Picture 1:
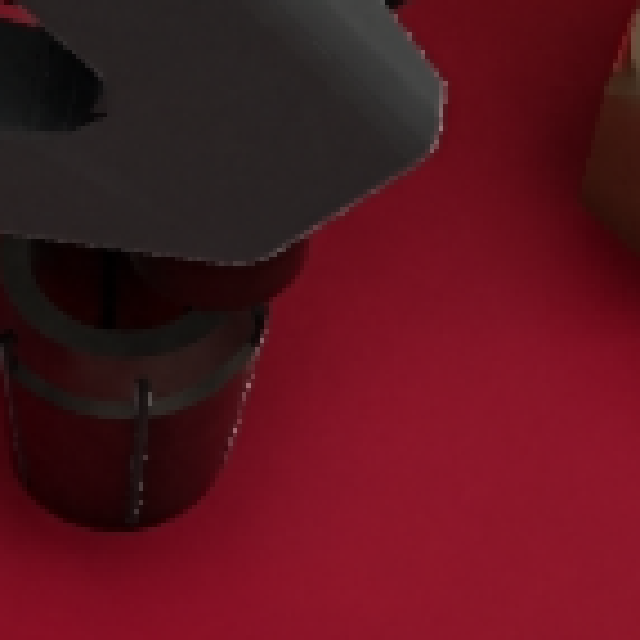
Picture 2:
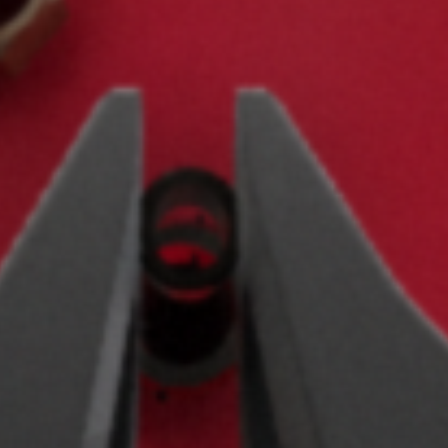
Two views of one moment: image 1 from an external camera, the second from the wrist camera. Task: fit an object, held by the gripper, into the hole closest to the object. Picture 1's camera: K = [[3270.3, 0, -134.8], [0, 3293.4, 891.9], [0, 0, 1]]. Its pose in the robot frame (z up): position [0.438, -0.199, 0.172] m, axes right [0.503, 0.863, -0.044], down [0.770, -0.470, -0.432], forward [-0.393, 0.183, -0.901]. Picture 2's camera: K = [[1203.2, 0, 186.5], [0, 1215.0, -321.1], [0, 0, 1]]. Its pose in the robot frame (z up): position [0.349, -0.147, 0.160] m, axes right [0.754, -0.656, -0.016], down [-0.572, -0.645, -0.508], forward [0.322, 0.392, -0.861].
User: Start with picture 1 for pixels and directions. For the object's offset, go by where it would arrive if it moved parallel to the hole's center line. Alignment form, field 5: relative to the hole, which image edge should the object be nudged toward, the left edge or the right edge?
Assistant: Left edge
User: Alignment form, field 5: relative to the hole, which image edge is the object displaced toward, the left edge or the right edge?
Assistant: Right edge
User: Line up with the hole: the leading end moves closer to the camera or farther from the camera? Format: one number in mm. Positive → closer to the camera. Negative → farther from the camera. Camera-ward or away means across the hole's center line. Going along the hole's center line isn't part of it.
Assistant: -1
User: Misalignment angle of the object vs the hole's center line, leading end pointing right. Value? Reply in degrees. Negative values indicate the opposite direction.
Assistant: 1
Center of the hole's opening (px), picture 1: (125, 250)
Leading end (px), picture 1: (218, 238)
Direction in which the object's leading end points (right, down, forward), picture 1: [0.06, 0.41, 0.91]
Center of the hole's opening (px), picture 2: (181, 303)
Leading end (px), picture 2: (188, 243)
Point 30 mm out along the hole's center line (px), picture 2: (173, 276)
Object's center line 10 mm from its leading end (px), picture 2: (189, 232)
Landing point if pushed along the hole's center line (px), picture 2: (188, 246)
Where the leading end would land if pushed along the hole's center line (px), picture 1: (215, 272)
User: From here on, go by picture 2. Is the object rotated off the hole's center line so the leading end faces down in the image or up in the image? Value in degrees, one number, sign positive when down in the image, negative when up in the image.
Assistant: -1
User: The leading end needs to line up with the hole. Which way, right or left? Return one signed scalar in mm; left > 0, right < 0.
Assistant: 1
